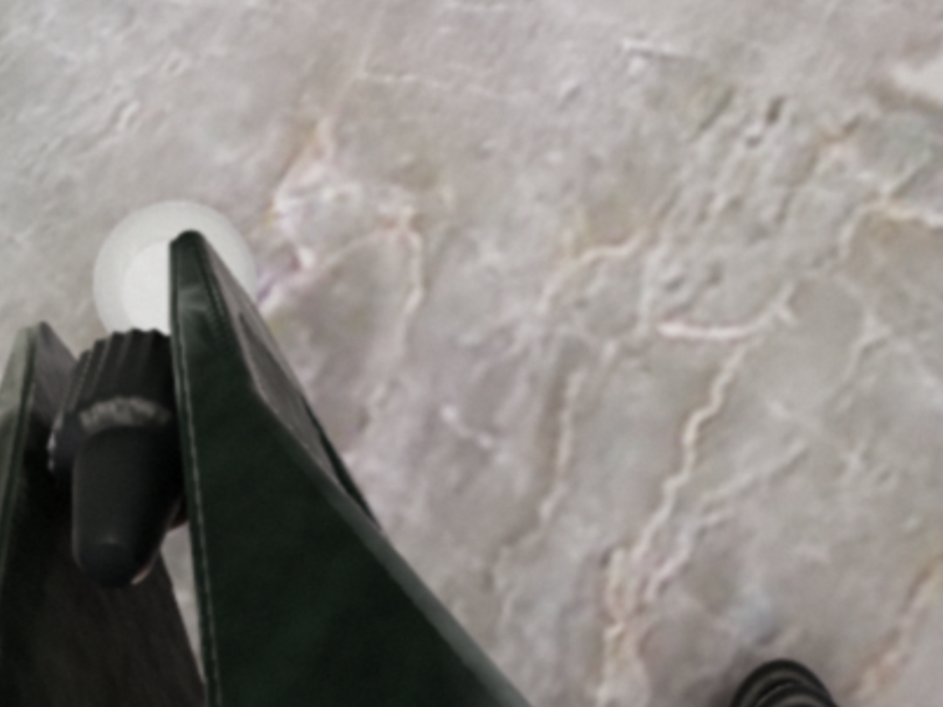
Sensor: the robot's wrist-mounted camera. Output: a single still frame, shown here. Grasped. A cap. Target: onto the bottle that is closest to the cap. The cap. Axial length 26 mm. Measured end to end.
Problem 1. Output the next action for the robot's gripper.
Tilt the cap's back end 5 degrees right and 24 degrees toward the top of the picture, pivoting on its leading end. Shift the cap 1.9 mm right and 7.8 mm toward the top of the picture. Then push it straight on.
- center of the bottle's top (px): [172, 292]
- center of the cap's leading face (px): [146, 399]
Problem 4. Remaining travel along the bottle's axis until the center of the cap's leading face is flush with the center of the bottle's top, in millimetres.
Hard to tell when looking along the axis: probably 31 to 52 mm. A look from the side would help.
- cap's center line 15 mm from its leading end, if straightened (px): [141, 420]
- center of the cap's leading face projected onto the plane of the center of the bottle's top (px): [156, 361]
